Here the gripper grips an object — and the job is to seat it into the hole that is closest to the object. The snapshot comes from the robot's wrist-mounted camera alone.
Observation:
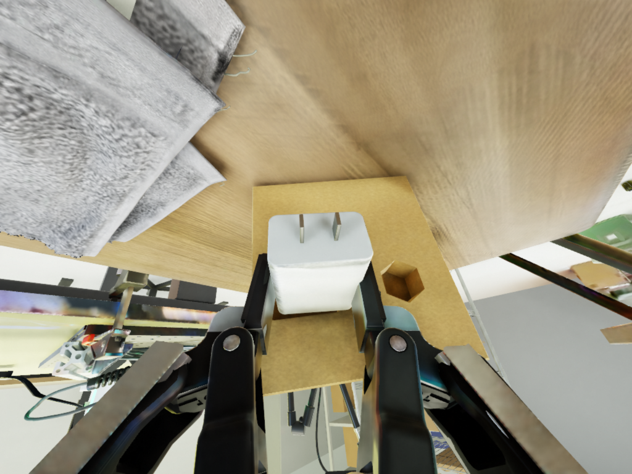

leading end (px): [313, 290]
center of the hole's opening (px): [303, 292]
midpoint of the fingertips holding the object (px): [314, 265]
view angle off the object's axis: 24°
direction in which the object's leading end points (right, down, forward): [-0.03, 0.61, 0.79]
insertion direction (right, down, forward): [-0.04, 0.51, 0.86]
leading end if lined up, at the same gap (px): [302, 289]
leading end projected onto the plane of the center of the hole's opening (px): [313, 293]
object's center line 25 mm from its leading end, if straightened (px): [315, 273]
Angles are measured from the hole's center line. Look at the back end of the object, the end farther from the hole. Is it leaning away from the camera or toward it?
Away
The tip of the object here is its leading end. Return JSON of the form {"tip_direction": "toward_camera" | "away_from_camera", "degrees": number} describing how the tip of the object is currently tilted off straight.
{"tip_direction": "toward_camera", "degrees": 7}
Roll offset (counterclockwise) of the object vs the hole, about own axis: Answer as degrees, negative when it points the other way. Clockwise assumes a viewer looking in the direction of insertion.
-3
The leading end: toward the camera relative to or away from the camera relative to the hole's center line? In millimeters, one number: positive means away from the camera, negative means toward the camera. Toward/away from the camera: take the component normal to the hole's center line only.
0
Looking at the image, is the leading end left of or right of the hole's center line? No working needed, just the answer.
right
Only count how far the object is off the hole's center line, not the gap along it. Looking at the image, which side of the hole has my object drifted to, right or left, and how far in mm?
Right, 6 mm
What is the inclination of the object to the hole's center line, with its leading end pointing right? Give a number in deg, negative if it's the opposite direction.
0
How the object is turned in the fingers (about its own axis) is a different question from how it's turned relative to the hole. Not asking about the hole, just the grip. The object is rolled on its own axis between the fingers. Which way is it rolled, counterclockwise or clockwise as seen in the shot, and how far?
Counterclockwise, 5°
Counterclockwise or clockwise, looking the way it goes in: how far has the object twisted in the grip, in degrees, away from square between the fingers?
counterclockwise, 5 degrees
